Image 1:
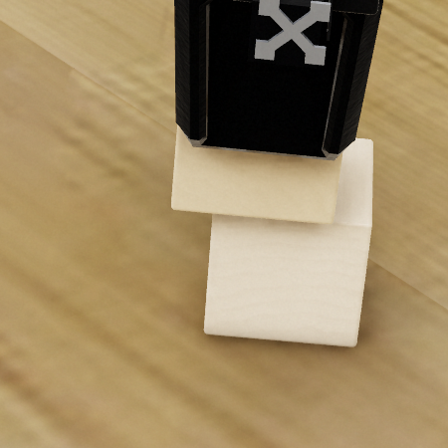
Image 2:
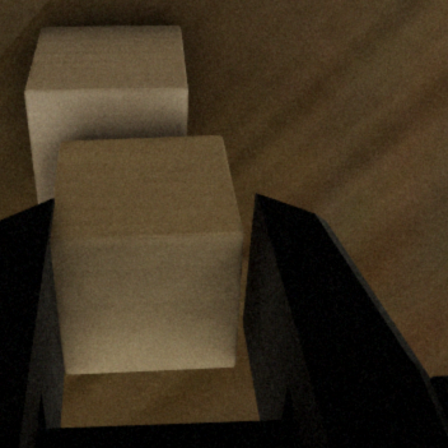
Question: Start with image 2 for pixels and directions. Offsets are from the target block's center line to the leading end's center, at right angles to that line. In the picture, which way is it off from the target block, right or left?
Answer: right
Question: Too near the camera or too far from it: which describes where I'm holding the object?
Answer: Too far from it.
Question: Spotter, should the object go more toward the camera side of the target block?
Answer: Yes
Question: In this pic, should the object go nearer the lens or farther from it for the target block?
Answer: Nearer
